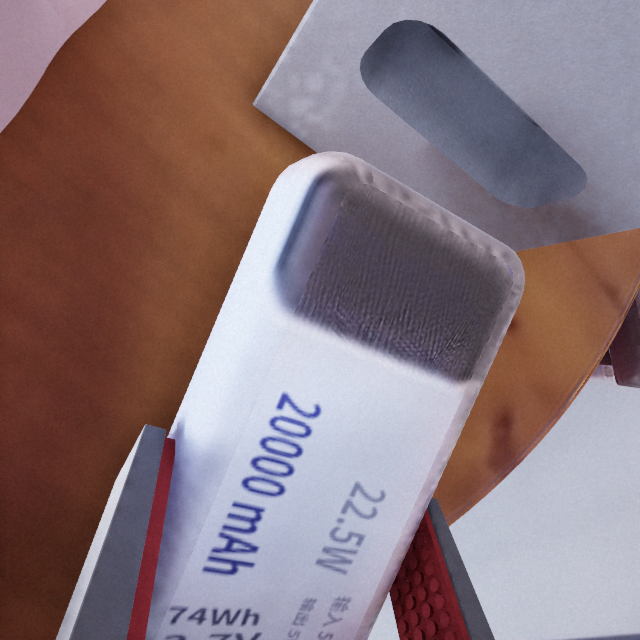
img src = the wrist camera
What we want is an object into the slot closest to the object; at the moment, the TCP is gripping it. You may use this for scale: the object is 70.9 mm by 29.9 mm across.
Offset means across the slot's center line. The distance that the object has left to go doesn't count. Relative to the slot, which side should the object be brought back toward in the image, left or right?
Right
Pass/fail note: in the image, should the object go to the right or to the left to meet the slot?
To the right
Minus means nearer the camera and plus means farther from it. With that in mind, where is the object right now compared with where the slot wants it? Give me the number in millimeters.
-5 mm
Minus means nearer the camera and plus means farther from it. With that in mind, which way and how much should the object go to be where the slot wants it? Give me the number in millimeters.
+5 mm
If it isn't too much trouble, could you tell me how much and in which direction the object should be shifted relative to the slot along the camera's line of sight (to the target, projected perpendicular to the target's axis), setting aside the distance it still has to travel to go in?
5 mm away from the camera
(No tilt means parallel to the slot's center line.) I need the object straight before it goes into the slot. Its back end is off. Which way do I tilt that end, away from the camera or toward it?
Toward the camera.
